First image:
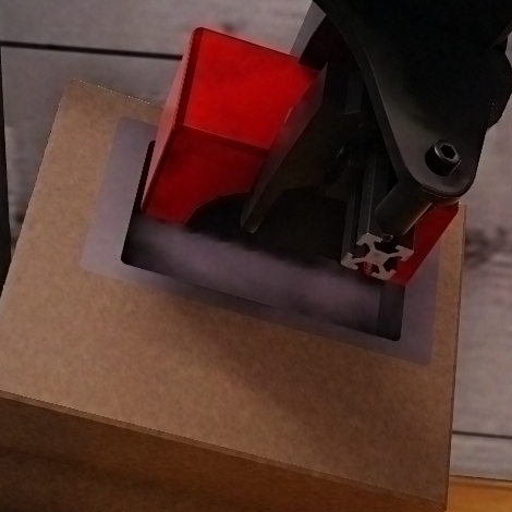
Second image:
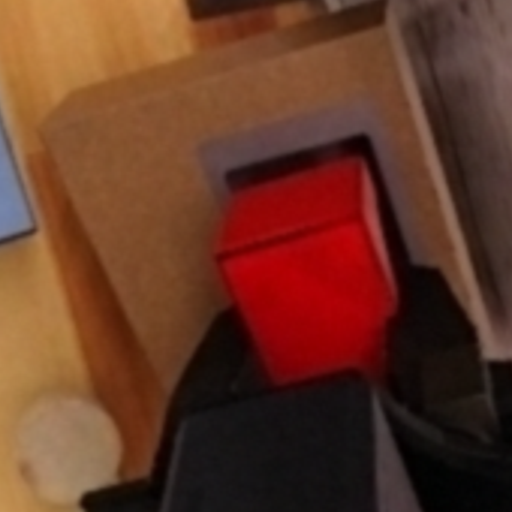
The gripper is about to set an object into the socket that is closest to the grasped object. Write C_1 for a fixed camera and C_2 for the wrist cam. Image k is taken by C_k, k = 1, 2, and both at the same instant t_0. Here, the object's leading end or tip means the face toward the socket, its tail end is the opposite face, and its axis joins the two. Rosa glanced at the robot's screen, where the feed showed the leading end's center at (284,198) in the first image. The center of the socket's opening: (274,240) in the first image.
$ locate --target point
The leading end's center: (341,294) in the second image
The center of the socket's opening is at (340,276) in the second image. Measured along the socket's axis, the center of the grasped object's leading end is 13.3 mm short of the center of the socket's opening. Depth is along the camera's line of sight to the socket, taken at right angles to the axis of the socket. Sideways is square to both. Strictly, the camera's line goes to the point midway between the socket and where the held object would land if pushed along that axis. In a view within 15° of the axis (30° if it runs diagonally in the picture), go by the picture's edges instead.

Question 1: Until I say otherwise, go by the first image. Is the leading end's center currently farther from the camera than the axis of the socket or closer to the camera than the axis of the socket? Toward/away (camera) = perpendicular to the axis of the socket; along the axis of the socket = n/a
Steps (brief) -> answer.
The first image: leading end at (284,198), socket at (274,240)
The second image: leading end at (341,294), socket at (340,276)
Let g be the gap along the axis, d the offset away from the first image's camera, and s the offset to the right in the first image
s ≈ -3.1 mm
In the first image it looks 8.9 mm out along the axis: 0.59 g + 0.81 d + 0.01 s = 8.9
In the second image it looks 1.0 mm across the axis (right is positive): 0.99 d + 0.13 s = 1.0
Solving: g = 13.2 mm, d = 1.4 mm
Answer: Farther
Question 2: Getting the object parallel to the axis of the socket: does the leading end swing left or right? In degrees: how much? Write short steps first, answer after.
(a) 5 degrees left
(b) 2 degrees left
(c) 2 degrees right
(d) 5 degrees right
Leading end at (284,198)
10 mm back along its center line: (298,172)
If it were straight, that would be at (298,174)
The difference has a component of 1.9 px left
At about 4.65 px/mm, that's 1.9 / 4.65 = 0.4 mm
Its tail end leans asin(0.4 / 10) = 2° that way, so its leading end points right
Answer: b
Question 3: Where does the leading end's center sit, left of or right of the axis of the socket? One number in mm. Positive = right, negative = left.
-3.1
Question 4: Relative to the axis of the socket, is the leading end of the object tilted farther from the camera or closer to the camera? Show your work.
Leading end at (284,198)
10 mm back along its center line: (298,172)
If it were straight, that would be at (298,174)
The difference has a component of 1.9 px farther from the camera
At about 3.6 px/mm, that's 1.9 / 3.6 = 0.5 mm
Its tail end leans asin(0.5 / 10) = 3° that way, so its leading end points closer to the camera
Answer: Closer
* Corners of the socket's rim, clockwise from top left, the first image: (150,138), (411,221), (399,342), (119,262)
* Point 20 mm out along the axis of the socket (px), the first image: (303,194)
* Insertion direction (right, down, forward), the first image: [-0.37, 0.50, 0.78]
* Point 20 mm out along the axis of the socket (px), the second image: (333,322)
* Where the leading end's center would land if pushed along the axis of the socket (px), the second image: (346,265)
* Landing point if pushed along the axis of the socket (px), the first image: (265,229)
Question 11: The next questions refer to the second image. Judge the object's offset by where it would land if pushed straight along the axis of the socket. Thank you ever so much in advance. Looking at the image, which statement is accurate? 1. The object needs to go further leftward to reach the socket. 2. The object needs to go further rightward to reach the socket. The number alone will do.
1
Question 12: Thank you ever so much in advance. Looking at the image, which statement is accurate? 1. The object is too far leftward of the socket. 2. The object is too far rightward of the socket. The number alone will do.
2
